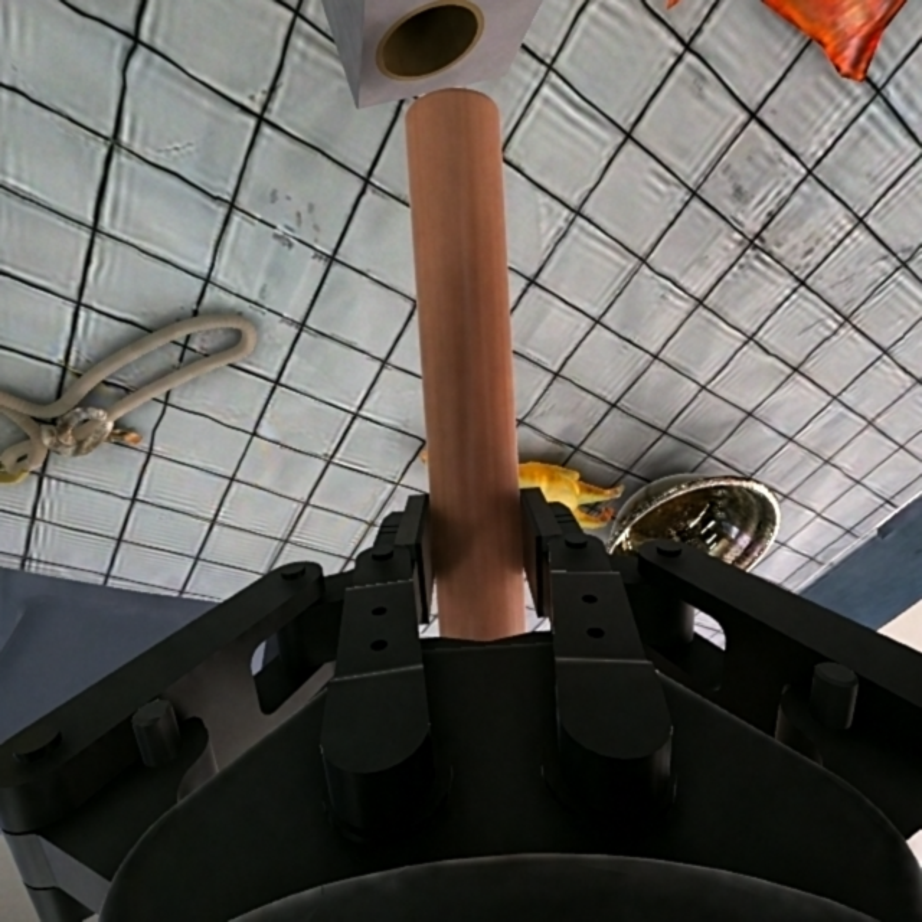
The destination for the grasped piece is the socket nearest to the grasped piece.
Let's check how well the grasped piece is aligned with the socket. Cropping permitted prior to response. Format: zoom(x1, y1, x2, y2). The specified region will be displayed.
zoom(260, 0, 760, 500)
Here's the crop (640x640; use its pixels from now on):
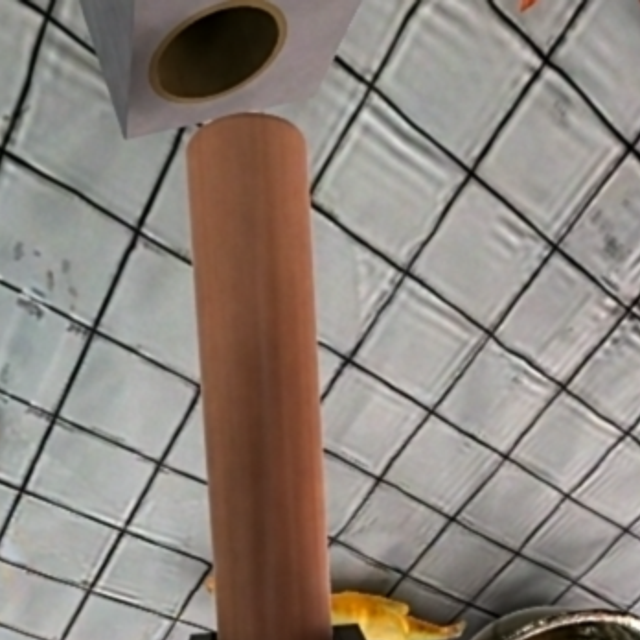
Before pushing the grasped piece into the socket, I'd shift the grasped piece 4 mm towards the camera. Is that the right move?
No. That move goes the wrong way. Swing the grasped piece's tail end 13.8° right and 6.7° away from the camera, pivoting on its leading end. Shift the grasped piece 4 mm away from the camera. Then slide it straight in.
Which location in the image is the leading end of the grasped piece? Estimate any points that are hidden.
[245, 147]
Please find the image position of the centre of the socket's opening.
[217, 56]
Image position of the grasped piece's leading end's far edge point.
[253, 179]
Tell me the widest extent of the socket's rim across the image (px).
133 px
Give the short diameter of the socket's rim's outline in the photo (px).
76 px
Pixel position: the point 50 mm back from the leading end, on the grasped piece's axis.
[260, 387]
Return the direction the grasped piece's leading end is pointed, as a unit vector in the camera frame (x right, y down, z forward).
[-0.06, -0.99, -0.09]
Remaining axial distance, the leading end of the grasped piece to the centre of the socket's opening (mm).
20 mm
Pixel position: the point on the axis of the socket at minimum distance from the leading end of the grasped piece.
[247, 155]
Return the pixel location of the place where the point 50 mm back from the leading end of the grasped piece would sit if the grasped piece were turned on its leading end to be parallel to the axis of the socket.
[314, 379]
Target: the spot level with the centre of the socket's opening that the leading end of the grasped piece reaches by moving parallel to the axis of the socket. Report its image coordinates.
[215, 45]
